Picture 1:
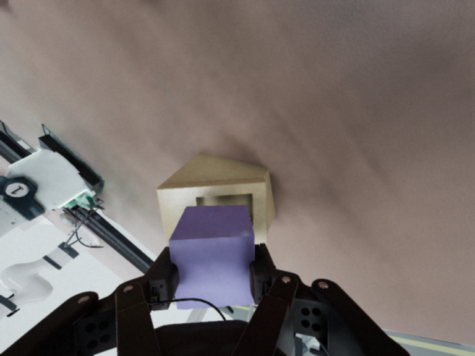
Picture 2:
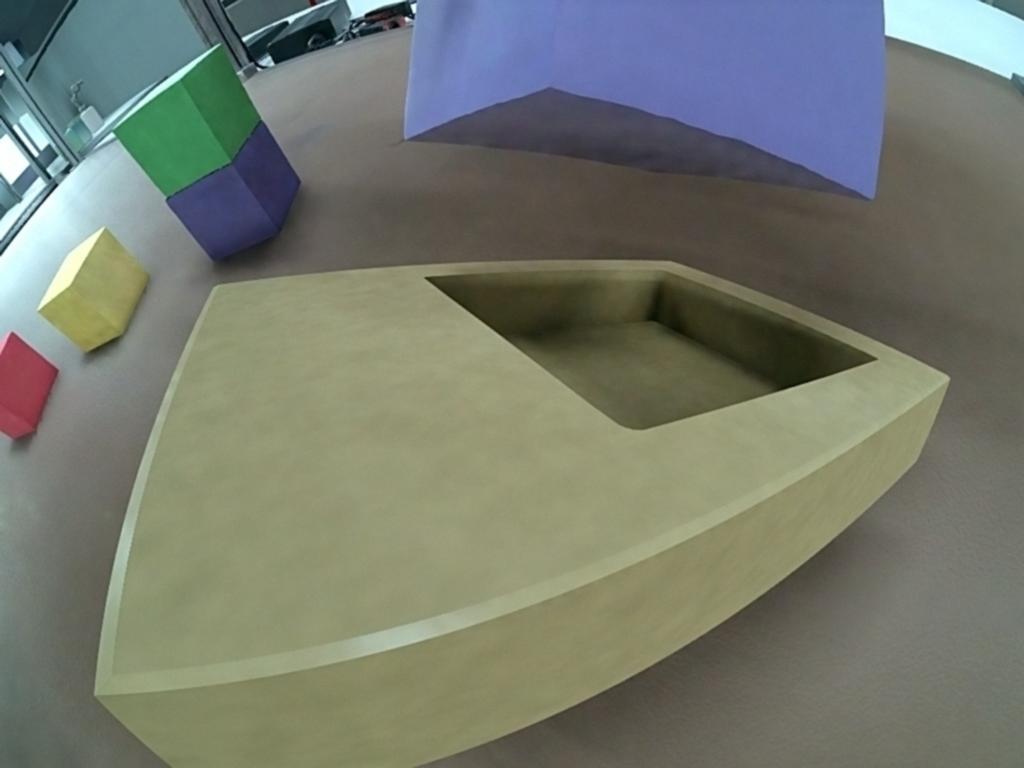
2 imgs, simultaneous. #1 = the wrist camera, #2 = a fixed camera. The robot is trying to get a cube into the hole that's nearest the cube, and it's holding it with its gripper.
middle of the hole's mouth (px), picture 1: (226, 220)
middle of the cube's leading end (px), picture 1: (217, 231)
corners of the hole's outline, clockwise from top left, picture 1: (195, 197), (252, 193), (254, 241), (201, 244)
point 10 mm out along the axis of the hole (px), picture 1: (226, 224)
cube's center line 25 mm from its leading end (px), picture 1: (216, 245)
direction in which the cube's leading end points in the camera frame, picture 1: [-0.06, -0.25, 0.97]
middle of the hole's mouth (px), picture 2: (654, 310)
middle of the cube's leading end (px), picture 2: (627, 152)
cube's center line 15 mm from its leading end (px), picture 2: (635, 64)
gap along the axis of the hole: 26.4 mm
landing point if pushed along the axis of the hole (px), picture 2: (609, 308)
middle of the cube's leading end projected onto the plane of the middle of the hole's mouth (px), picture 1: (219, 218)
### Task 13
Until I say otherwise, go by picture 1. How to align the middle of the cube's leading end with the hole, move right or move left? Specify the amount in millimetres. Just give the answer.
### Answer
8.4 mm right
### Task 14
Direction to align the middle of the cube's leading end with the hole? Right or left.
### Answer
right
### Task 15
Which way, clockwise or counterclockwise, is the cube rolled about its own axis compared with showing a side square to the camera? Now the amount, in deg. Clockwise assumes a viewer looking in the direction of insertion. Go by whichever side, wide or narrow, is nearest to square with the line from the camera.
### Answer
6° counterclockwise
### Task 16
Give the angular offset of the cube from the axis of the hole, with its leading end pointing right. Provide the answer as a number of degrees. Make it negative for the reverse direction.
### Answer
-1
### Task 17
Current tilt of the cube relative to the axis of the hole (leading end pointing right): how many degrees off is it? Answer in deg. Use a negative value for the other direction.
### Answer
-1
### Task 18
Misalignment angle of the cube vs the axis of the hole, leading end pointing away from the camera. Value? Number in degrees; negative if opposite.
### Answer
2
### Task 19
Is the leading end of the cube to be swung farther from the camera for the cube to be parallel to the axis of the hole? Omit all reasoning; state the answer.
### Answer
no
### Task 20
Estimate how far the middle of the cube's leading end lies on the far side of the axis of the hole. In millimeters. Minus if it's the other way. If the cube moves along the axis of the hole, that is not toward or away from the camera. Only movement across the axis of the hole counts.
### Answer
-1.4
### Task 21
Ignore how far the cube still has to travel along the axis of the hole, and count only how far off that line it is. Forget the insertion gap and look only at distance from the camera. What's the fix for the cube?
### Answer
Move it away from the camera.
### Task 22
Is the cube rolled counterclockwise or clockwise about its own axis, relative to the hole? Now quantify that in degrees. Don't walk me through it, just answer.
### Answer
3° clockwise
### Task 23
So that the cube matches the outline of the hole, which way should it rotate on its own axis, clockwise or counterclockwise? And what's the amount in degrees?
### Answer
3° counterclockwise
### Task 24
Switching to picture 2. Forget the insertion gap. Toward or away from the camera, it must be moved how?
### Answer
Away from the camera
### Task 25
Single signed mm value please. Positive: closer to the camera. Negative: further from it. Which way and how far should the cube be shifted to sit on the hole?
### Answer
-3.5
